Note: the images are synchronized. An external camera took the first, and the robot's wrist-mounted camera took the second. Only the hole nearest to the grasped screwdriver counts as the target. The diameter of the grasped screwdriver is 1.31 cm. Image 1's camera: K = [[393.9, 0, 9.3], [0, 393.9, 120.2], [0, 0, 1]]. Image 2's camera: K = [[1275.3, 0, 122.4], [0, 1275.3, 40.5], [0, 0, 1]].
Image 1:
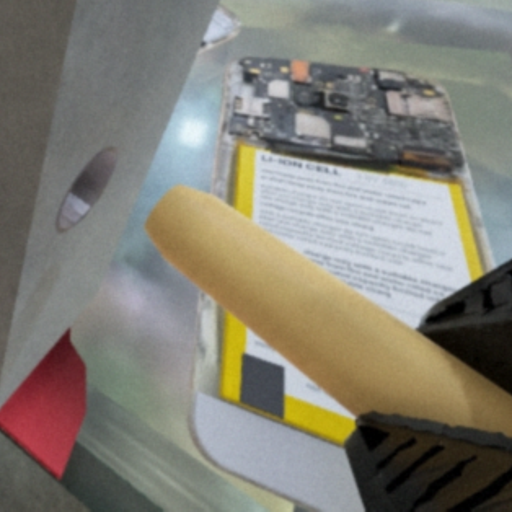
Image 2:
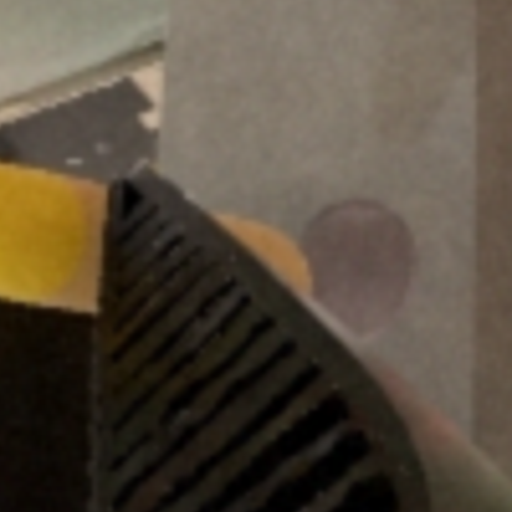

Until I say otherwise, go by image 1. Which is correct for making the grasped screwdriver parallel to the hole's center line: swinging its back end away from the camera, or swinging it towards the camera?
away

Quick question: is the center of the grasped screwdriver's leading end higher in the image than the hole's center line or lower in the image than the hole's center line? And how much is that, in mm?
4.7 mm higher

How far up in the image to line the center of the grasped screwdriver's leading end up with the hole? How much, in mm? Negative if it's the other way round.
-4.7

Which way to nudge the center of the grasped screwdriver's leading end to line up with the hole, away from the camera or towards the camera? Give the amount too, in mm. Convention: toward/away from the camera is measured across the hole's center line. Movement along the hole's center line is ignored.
0.9 mm towards

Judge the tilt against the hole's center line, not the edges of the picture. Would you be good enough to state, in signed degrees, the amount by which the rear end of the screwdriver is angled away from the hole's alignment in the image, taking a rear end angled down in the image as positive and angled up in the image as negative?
+5°

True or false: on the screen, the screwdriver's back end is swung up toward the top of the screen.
False
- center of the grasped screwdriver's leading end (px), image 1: (163, 207)
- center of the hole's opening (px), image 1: (88, 190)
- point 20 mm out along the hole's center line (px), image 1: (191, 260)
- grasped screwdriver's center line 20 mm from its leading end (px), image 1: (284, 298)
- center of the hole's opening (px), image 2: (353, 270)
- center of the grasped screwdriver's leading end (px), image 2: (273, 282)
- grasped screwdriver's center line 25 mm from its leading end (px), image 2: (169, 262)
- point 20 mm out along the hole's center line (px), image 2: (264, 253)
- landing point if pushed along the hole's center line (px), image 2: (327, 291)
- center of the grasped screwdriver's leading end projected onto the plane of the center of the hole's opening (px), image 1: (102, 169)
